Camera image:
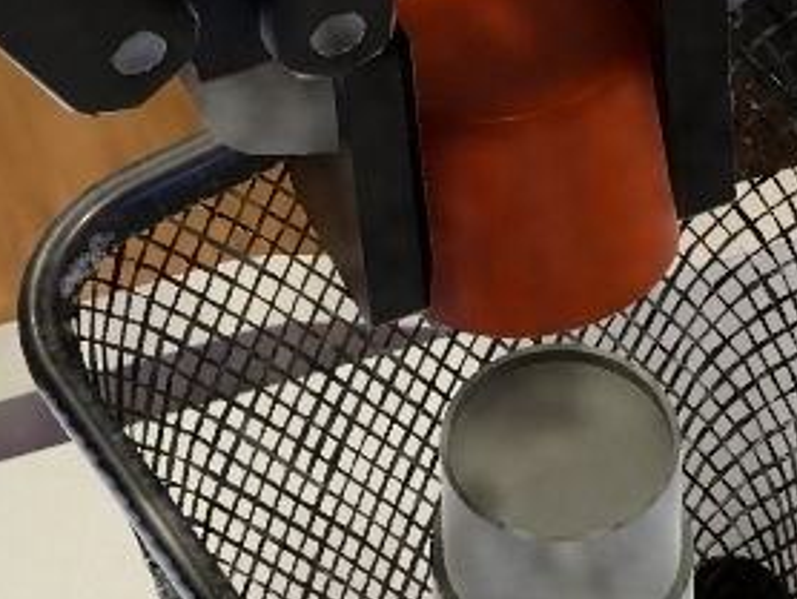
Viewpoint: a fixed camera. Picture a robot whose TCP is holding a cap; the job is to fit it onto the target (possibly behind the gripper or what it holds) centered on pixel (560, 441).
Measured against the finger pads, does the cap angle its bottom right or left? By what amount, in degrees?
0 deg
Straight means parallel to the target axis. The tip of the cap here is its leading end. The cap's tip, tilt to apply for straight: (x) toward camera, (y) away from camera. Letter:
y
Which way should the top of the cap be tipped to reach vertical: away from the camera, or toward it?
toward
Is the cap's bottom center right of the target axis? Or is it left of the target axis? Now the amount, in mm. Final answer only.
left, 2 mm
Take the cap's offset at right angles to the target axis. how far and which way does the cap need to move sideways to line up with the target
2 mm right
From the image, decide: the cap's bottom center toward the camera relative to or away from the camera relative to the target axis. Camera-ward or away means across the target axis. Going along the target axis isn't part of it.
away
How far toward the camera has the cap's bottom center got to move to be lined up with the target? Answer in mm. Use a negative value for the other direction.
+5
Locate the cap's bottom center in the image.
[538, 251]
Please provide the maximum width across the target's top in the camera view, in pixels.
243 px
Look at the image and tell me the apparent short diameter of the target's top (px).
197 px
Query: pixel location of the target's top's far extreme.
[558, 342]
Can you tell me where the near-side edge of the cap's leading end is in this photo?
[534, 339]
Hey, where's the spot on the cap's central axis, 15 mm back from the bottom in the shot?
[515, 125]
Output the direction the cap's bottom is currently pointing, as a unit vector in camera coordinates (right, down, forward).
[0.15, 0.76, 0.64]
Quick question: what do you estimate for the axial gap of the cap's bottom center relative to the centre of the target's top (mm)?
25 mm
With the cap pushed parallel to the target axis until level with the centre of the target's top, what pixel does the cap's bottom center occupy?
[541, 399]
